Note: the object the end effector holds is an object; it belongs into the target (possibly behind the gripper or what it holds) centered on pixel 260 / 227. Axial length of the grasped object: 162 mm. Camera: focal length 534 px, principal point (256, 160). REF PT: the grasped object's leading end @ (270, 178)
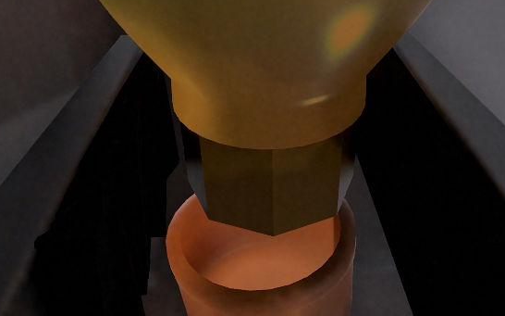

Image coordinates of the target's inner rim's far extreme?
(255, 177)

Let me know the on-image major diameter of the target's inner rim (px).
160 px

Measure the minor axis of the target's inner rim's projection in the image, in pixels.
111 px

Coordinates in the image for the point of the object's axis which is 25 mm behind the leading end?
(268, 26)

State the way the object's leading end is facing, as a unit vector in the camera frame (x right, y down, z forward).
[0.03, 0.80, 0.61]

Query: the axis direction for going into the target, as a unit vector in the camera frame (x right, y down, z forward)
[0.10, 0.80, 0.59]

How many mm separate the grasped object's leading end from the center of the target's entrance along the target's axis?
9 mm

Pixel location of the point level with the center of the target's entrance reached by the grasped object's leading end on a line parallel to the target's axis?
(275, 219)

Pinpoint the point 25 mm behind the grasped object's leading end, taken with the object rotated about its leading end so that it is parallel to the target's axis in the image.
(254, 26)

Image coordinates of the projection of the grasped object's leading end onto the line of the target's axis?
(254, 185)

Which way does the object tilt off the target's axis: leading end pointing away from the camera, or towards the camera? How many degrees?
Away, 1°

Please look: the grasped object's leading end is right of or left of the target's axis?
Right

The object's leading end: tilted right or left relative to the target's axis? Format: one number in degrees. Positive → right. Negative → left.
-4

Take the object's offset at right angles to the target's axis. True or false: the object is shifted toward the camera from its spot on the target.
False

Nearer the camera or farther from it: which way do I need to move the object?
Nearer the camera.

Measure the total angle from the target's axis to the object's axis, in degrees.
4°
